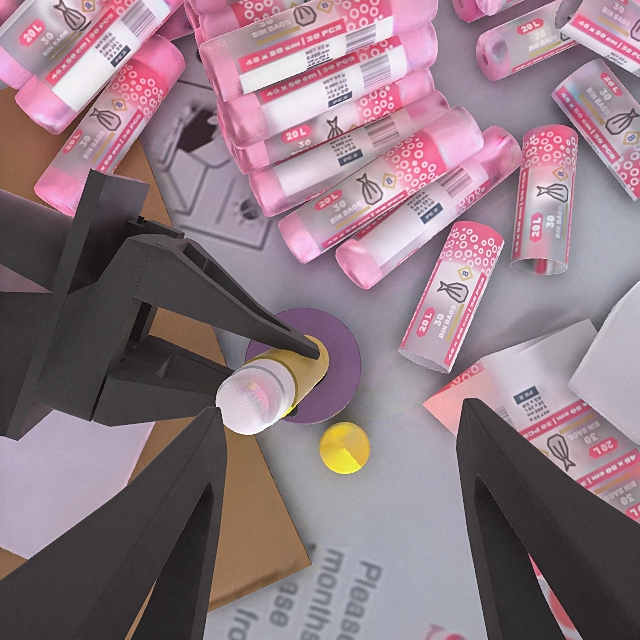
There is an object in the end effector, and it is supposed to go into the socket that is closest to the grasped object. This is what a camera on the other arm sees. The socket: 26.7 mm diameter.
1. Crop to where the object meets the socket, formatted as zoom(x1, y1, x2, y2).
zoom(210, 270, 360, 420)
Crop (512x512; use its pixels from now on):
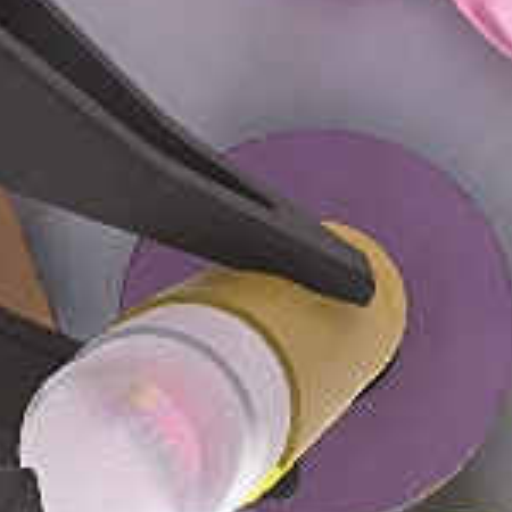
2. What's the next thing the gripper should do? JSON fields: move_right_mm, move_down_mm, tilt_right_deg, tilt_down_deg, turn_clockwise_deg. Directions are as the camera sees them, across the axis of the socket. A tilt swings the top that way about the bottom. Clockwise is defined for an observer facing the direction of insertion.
{"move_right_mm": -2.0, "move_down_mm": 0.5, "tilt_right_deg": 9, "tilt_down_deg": -16, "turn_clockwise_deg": 0}
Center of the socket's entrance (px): (316, 322)
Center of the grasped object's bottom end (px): (322, 305)
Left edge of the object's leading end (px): (239, 303)
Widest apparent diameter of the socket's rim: 172 px
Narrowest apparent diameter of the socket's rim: 170 px
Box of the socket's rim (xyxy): [230, 237, 402, 409]
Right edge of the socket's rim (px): (403, 322)
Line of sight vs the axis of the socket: 7°
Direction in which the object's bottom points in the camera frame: [0.19, -0.09, 0.98]
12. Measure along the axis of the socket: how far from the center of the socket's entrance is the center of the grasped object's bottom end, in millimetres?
Hard to tell from nearly end-on: roughly 0 to 29 mm. A side view would help.
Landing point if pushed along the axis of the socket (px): (329, 319)
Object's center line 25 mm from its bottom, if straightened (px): (312, 283)
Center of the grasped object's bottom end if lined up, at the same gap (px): (308, 309)
